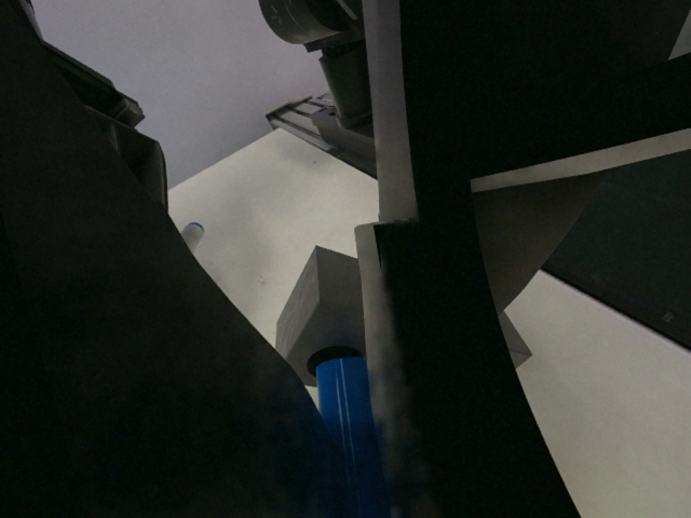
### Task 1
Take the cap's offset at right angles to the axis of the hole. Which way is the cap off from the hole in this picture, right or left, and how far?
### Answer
Right, 1.6 mm

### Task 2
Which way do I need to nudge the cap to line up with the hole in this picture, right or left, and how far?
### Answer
Left, 1.6 mm

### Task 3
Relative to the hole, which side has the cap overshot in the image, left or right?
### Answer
Right

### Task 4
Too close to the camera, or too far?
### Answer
Too close.

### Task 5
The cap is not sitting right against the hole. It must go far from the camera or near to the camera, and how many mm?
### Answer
Far from the camera, by 2.8 mm.

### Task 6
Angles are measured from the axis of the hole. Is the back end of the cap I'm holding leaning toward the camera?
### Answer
No.
